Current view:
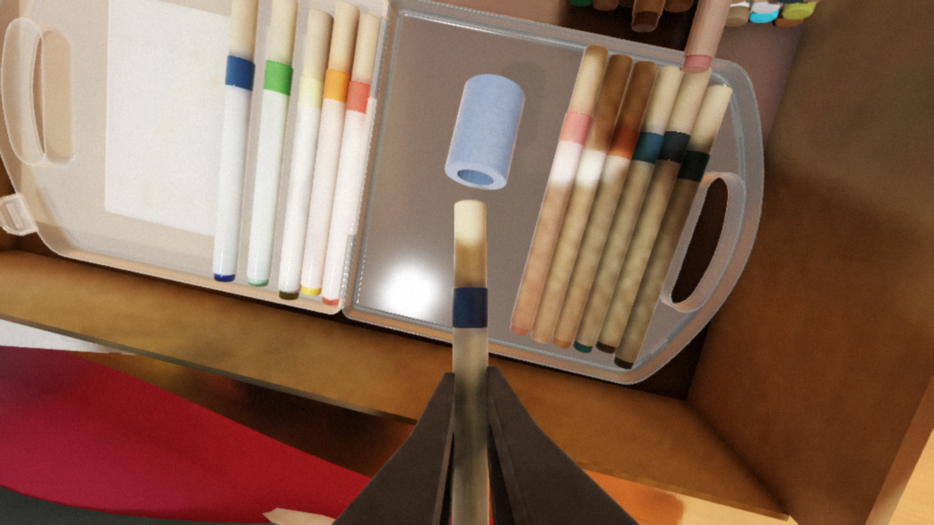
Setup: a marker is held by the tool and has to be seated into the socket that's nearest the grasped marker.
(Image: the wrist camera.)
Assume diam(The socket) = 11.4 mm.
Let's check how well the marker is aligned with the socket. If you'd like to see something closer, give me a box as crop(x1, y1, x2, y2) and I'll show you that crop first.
crop(370, 130, 550, 310)
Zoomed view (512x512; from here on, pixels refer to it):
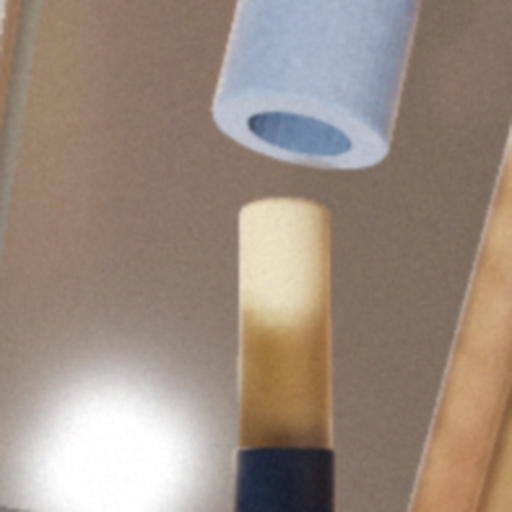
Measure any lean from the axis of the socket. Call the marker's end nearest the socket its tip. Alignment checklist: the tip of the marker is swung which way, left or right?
left
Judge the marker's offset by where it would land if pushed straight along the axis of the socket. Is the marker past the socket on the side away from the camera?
Yes
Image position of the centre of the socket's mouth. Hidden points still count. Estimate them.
(299, 134)
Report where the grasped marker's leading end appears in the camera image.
(284, 207)
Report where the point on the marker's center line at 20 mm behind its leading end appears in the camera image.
(284, 390)
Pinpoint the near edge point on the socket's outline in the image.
(303, 115)
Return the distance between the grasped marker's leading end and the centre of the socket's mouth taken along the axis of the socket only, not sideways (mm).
7.3
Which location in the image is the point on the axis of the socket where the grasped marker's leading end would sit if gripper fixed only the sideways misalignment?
(284, 199)
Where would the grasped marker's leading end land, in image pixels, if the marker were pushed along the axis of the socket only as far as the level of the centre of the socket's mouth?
(298, 143)
